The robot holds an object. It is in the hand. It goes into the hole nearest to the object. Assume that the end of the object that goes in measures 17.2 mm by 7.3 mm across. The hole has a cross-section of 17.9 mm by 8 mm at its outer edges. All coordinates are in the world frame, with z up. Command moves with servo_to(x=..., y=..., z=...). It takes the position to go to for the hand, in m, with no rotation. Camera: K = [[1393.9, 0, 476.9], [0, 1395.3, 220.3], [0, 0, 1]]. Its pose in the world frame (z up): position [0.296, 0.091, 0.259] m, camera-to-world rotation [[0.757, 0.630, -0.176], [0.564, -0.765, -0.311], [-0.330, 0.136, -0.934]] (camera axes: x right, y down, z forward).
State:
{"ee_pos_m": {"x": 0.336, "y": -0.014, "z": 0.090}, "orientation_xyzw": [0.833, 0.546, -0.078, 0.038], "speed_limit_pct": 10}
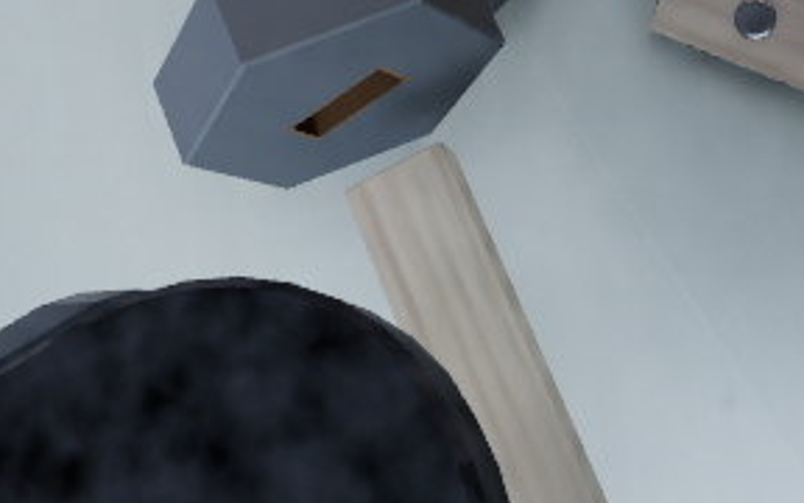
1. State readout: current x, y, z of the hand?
{"x": 0.336, "y": -0.014, "z": 0.090}
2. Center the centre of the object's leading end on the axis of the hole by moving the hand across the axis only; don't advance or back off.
servo_to(x=0.335, y=-0.018, z=0.089)
